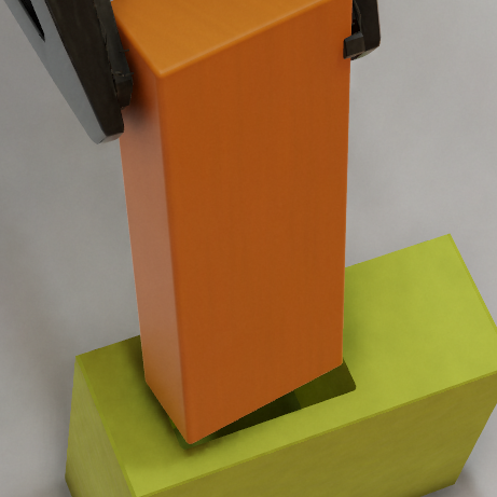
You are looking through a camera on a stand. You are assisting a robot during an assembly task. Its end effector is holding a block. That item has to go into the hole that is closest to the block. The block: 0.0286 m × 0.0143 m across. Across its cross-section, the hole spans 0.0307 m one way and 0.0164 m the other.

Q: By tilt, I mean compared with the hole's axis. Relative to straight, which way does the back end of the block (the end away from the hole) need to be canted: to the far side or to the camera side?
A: Camera side

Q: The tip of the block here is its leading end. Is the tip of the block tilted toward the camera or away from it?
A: toward

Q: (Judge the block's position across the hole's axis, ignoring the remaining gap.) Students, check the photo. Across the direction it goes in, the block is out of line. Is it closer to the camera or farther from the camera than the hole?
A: Closer

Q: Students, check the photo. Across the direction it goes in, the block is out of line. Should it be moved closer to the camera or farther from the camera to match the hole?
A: Farther

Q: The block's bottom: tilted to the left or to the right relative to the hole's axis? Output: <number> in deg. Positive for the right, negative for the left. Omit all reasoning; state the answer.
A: 9

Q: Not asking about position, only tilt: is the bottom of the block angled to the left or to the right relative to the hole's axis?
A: right

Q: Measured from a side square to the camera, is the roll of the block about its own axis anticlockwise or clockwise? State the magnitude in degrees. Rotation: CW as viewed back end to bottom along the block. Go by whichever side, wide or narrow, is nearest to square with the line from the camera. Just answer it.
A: 29 degrees anticlockwise

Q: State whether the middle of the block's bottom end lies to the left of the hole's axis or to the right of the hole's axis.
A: left

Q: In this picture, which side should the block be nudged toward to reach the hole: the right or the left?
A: It should be nudged toward the right.

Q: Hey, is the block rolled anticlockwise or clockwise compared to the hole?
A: anticlockwise

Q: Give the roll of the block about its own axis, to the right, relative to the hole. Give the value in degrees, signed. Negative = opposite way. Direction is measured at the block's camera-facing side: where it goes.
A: 8
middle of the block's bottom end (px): (244, 372)
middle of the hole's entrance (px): (251, 375)
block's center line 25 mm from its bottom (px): (240, 283)
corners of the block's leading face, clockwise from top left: (144, 380), (297, 302), (344, 365), (188, 447)
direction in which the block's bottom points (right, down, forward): [-0.02, 0.61, 0.79]
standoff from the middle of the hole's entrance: 5.0 mm
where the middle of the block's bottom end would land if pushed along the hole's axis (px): (241, 385)
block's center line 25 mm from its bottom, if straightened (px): (261, 304)
